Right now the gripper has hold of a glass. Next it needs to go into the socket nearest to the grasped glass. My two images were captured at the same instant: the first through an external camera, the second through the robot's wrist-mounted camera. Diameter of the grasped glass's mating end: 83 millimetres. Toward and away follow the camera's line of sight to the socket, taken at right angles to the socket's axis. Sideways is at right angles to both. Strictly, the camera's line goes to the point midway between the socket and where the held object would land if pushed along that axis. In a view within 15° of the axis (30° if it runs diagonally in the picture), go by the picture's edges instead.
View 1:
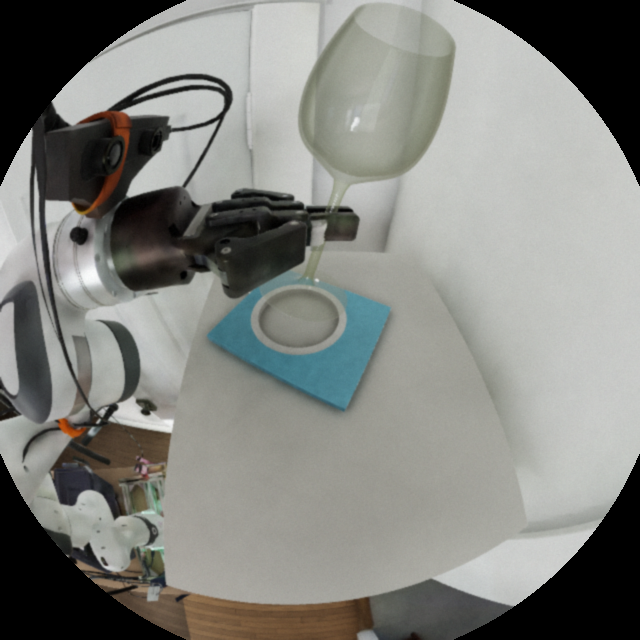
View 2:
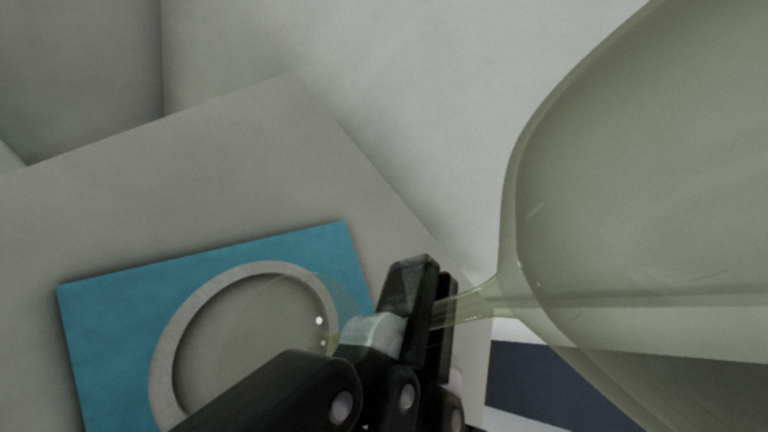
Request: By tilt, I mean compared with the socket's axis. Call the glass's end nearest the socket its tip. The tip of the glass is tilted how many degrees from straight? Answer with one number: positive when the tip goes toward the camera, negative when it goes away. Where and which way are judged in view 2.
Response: +2°
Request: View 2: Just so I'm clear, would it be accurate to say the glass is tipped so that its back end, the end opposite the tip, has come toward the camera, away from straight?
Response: No
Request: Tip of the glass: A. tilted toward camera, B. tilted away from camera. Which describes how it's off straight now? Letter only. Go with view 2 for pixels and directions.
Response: A
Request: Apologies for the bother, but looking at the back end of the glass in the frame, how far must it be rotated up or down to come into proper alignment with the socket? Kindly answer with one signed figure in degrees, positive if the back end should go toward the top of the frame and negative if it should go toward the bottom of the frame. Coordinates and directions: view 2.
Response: -15°
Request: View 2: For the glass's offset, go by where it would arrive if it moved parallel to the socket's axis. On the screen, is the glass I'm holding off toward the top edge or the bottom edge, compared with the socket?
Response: top
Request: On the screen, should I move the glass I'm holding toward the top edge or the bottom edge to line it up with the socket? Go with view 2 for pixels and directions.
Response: bottom
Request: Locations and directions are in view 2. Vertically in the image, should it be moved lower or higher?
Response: Lower
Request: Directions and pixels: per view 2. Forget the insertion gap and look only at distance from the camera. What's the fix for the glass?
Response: Move it toward the camera.
